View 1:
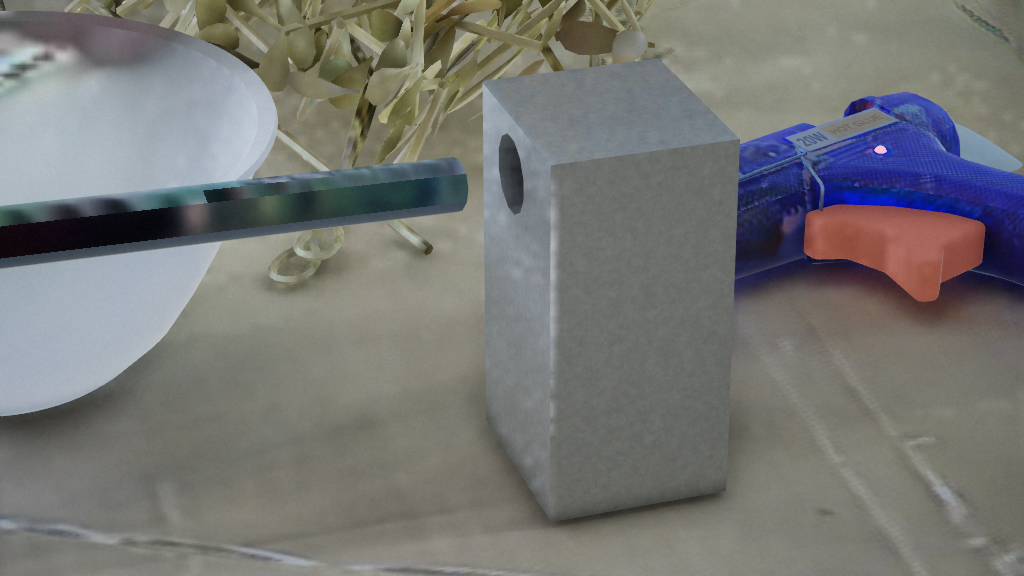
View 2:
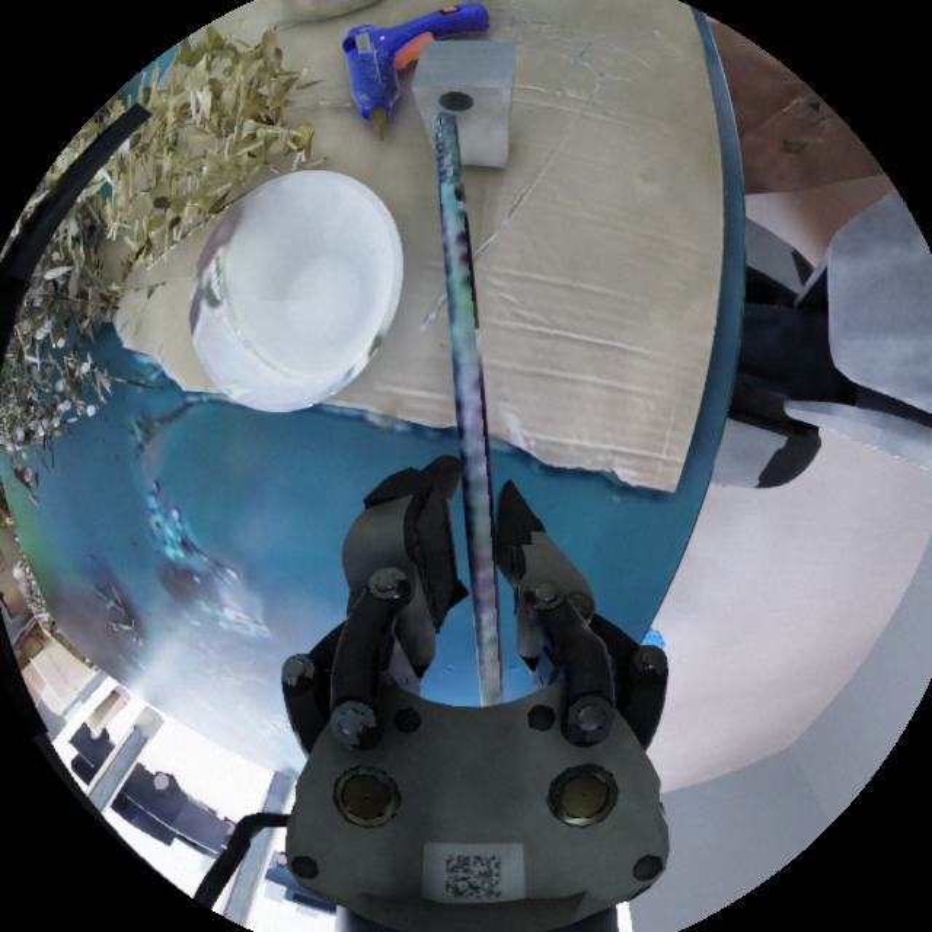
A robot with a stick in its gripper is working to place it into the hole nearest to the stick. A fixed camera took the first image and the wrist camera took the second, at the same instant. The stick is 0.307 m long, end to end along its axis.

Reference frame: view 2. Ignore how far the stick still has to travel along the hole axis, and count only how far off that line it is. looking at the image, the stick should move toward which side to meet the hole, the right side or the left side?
the right side
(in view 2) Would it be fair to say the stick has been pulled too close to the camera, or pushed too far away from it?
pushed
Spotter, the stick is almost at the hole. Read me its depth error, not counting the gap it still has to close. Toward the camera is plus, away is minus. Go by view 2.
-3 mm
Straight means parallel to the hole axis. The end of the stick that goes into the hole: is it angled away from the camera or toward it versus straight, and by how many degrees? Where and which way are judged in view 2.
Away from the camera, 9°
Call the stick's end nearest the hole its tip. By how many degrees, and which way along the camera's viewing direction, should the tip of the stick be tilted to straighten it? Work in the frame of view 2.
9° toward the camera
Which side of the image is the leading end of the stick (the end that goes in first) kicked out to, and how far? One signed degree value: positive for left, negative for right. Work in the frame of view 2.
10°
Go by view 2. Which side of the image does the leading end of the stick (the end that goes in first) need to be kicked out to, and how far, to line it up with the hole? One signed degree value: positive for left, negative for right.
-10°
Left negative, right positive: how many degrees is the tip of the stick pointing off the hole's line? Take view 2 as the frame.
-10°
